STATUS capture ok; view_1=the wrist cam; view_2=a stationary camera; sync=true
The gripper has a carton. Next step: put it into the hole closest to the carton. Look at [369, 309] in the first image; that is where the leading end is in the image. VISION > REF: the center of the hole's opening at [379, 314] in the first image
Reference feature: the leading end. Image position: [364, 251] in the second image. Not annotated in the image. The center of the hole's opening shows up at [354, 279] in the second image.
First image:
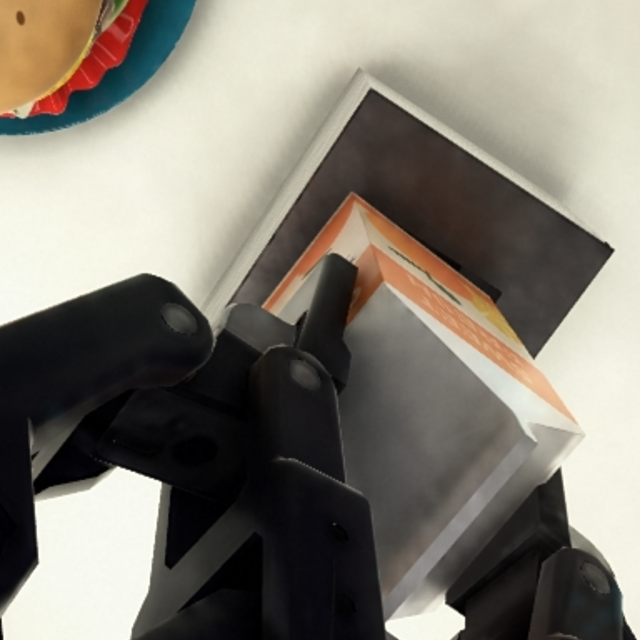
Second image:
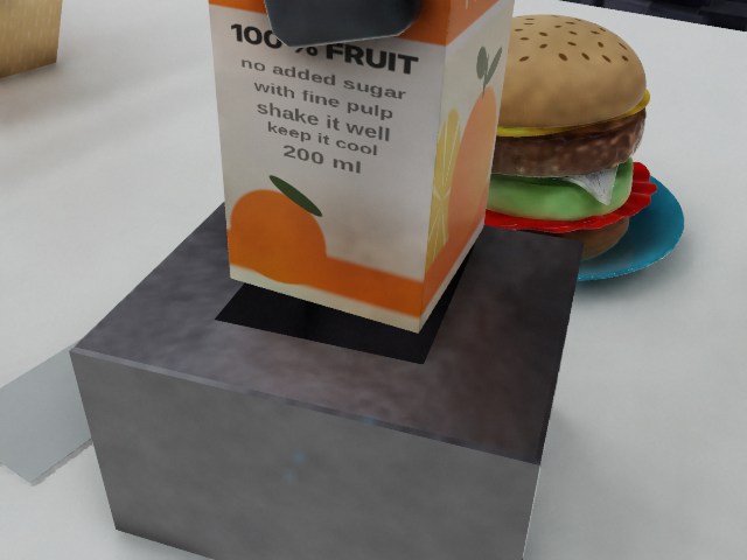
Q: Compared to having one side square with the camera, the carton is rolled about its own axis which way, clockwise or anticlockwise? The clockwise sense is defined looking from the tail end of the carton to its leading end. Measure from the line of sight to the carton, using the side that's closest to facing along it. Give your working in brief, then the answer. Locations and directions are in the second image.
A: Across its leading end, its midline runs from [281, 229] to [454, 275]
Square to the camera, that would run from [270, 246] to [458, 256]
So it's rolled about 22° clockwise
So: clockwise
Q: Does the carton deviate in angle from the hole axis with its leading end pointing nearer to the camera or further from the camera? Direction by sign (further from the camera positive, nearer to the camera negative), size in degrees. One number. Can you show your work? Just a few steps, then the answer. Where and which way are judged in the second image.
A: Leading end at [364, 251]
30 mm back along its center line: [372, 106]
If it were straight, that would be at [366, 105]
The difference has a component of 0.8 px nearer to the camera
At about 2.14 px/mm, that's 0.8 / 2.14 = 0.4 mm
Its tail end leans asin(0.4 / 30) = 1° that way, so its leading end points further from the camera
So: 1
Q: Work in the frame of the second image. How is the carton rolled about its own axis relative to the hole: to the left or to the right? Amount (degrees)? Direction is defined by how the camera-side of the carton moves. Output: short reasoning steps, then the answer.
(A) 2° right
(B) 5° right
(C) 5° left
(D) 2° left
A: Across its leading end, its midline runs from [281, 229] to [454, 275]
Matched to the hole, that would run from [277, 232] to [456, 271]
So it's rolled about 5° to the left
So: C
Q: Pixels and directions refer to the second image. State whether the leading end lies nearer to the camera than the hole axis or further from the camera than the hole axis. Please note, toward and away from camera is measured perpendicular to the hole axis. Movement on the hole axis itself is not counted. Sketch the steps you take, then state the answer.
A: The second image: leading end at [364, 251], hole at [354, 279]
The first image: leading end at [369, 309], hole at [379, 314]
Let g be the gap along the axis, d the offset away from the second image's camera, and s the offset to the right in the second image
s ≈ 2.0 mm
In the second image it looks 5.5 mm out along the axis: 0.83 g + 0.56 d = 5.5
In the first image it looks -1.8 mm across the axis (right is positive): -0.88 d + 0.47 s = -1.8
Solving: g = 4.5 mm, d = 3.1 mm
So: further
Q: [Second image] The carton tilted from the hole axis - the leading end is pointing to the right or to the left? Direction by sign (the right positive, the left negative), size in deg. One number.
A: -2
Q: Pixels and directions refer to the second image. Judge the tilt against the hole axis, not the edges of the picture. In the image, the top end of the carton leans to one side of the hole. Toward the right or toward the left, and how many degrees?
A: Toward the right, 2°
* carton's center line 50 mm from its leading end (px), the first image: [394, 389]
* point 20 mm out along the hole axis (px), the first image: [386, 345]
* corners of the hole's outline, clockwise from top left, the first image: [352, 195], [503, 292], [405, 427], [256, 337]
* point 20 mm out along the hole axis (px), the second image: [354, 187]
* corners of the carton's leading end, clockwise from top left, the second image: [229, 278], [323, 188], [483, 228], [419, 334]
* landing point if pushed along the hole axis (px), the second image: [364, 270]
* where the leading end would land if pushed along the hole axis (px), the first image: [368, 303]
